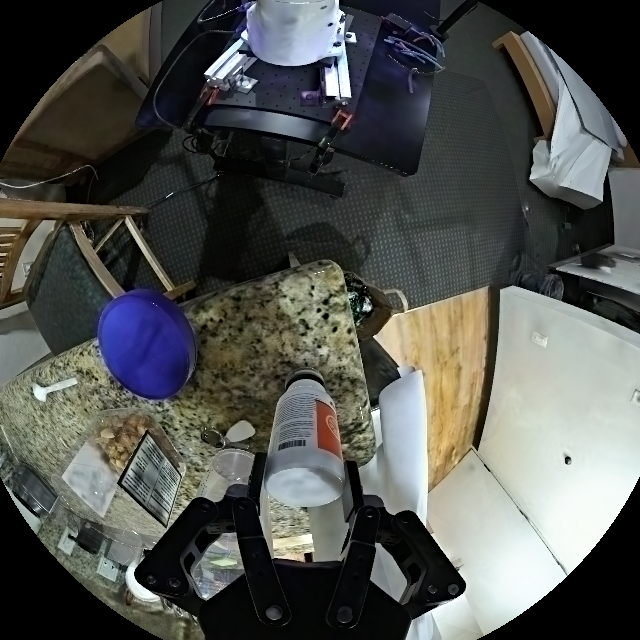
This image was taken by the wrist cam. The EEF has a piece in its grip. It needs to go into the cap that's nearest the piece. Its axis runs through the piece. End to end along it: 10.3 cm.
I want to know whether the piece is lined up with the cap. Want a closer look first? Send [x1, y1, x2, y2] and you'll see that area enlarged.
[260, 320, 460, 520]
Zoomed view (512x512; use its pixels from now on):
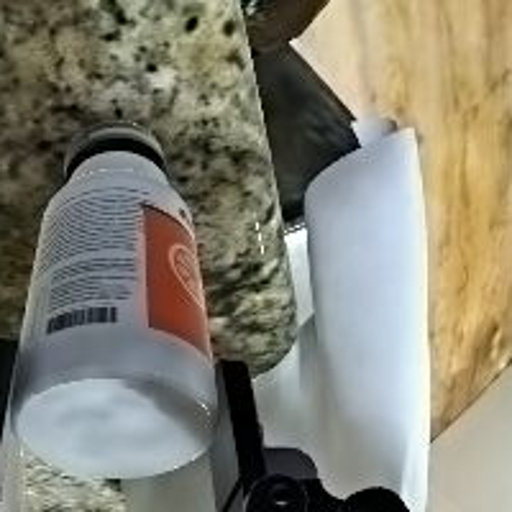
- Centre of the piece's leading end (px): (118, 193)
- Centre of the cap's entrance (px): (116, 181)
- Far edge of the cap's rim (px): (122, 219)
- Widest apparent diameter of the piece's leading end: 101 px
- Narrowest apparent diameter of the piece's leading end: 81 px
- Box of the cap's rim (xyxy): [68, 140, 164, 219]
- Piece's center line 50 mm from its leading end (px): (116, 287)
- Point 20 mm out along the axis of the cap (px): (121, 212)
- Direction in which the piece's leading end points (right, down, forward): [-0.03, -0.30, 0.95]
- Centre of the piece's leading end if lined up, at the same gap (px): (119, 200)
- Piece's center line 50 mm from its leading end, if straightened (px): (133, 288)
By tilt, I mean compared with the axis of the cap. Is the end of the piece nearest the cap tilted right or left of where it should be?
right
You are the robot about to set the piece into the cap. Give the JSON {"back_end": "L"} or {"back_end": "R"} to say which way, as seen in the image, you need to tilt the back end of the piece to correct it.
{"back_end": "R"}
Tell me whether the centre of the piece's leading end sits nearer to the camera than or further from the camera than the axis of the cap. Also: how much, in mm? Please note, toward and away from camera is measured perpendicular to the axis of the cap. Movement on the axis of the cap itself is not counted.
Nearer, 3 mm
